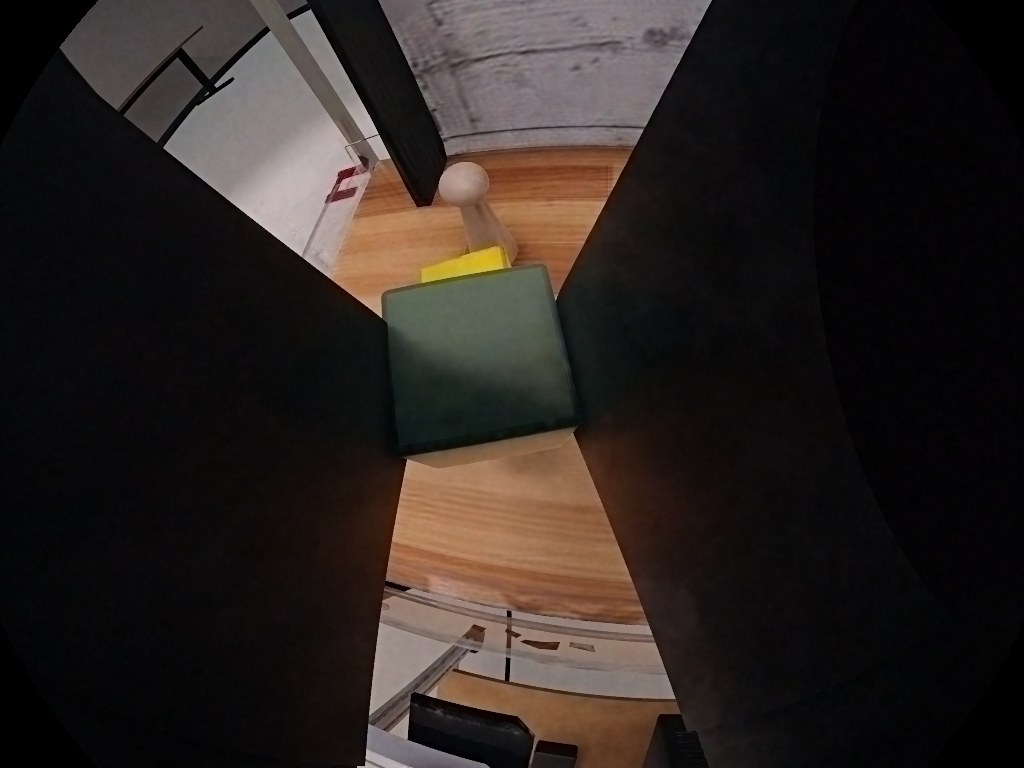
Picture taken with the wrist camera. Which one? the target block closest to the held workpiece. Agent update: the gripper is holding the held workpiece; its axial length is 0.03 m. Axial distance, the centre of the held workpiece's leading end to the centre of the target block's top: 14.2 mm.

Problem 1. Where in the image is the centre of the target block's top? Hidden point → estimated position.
(469, 336)
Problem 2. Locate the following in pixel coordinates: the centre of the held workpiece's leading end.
(488, 396)
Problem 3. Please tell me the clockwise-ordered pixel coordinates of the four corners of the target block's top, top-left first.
(417, 267), (502, 242), (538, 427), (433, 448)
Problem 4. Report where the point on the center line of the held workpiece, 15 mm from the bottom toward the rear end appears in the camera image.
(482, 377)
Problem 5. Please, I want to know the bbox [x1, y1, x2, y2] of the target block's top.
[417, 242, 538, 448]
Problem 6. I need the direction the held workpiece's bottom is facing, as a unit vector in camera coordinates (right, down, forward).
[0.01, 0.27, 0.96]
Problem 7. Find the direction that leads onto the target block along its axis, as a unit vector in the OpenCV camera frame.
[0.21, 0.29, 0.94]
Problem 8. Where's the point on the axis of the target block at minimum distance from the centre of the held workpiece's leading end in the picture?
(452, 314)
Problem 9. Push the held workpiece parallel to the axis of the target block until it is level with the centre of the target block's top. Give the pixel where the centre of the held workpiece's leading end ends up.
(502, 410)
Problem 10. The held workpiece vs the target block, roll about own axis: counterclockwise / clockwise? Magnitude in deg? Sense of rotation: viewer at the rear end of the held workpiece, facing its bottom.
0°
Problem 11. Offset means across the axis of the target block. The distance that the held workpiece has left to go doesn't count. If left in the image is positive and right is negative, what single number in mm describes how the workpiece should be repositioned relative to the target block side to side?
+9.9 mm
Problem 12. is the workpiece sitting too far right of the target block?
yes
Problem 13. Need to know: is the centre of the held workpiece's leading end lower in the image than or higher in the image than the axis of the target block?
Lower
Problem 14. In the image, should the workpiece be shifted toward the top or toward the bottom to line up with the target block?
Toward the top
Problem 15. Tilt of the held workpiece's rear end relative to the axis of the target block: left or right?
Right
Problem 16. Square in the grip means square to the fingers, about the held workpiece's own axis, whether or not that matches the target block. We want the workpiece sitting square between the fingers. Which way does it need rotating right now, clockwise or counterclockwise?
It needs rotating clockwise, by 2°.
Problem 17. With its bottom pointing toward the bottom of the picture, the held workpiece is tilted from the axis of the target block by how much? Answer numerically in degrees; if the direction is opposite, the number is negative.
-1
